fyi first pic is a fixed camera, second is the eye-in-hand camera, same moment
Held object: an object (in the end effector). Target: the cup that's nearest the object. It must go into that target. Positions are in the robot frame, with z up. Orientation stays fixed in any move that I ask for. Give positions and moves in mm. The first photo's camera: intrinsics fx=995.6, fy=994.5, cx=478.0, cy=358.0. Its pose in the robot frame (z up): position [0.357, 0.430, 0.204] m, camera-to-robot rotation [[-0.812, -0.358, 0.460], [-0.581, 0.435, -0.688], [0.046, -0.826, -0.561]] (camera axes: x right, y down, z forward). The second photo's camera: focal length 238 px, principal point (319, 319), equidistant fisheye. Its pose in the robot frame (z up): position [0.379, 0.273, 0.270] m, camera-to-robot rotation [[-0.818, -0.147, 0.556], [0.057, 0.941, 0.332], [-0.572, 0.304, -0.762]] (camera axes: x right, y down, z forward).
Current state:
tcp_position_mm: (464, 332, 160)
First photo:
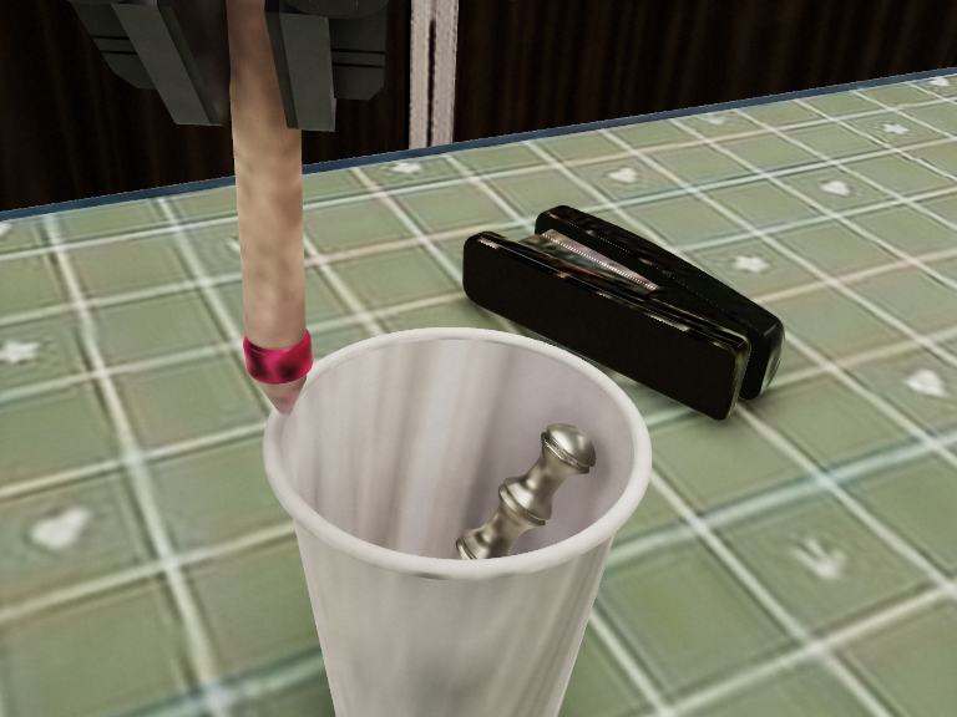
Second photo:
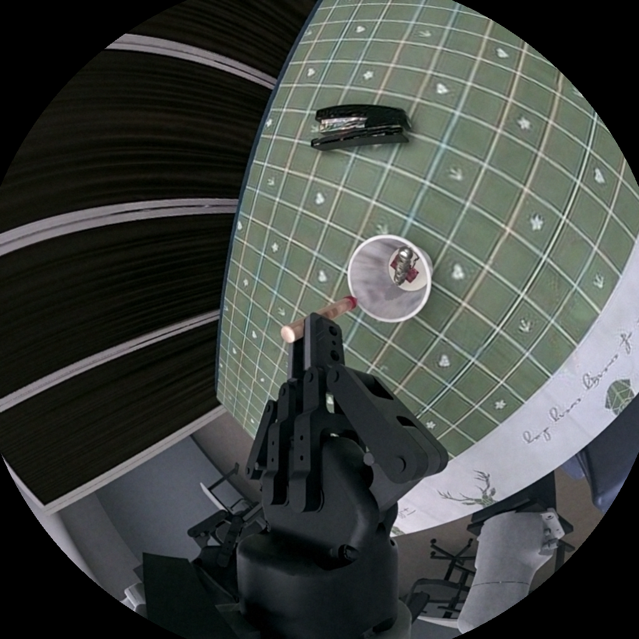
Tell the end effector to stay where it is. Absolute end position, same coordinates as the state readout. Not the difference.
(464, 332, 160)
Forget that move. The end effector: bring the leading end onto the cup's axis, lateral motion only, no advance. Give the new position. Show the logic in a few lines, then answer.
Now at (464, 332, 160)
Move by (-27, -19, 0)
x: 464 - 27 = 437
y: 332 - 19 = 313
z: 160 + 0 = 160
Answer: (437, 313, 160)
